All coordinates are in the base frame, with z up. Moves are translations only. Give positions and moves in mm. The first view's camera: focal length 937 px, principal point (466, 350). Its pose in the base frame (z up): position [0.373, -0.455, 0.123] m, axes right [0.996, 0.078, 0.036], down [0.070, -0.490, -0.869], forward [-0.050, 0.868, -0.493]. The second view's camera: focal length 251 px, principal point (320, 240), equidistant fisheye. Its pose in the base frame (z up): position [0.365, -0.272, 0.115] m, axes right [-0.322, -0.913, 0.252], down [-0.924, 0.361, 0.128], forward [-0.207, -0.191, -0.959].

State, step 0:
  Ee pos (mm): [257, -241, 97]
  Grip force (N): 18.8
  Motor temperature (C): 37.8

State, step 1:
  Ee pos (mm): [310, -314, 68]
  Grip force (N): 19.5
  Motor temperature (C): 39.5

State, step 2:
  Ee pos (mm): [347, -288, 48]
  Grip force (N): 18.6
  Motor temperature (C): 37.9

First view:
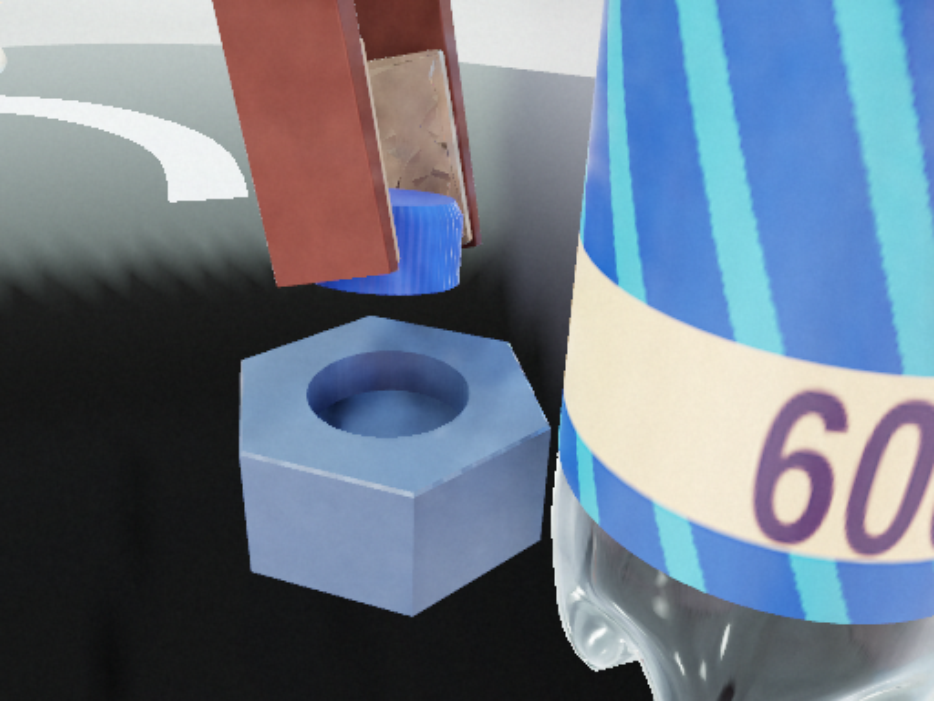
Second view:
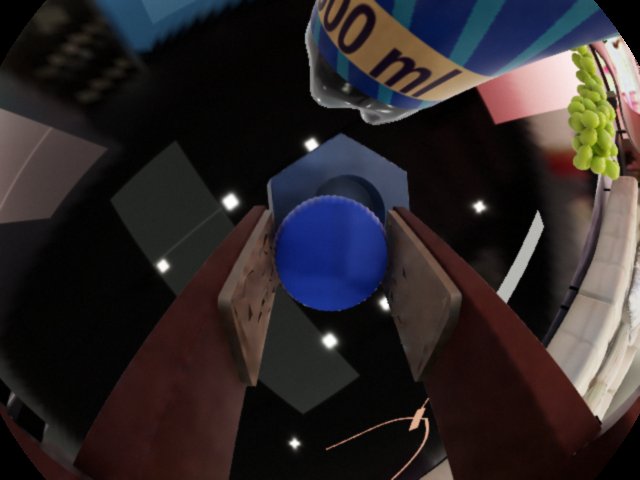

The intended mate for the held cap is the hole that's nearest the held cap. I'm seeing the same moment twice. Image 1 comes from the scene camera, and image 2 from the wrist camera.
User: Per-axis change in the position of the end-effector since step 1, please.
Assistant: [37, 26, -20]
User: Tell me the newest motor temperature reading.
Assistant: 37.9 C
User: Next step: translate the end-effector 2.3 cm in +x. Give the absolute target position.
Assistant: [370, -288, 48]
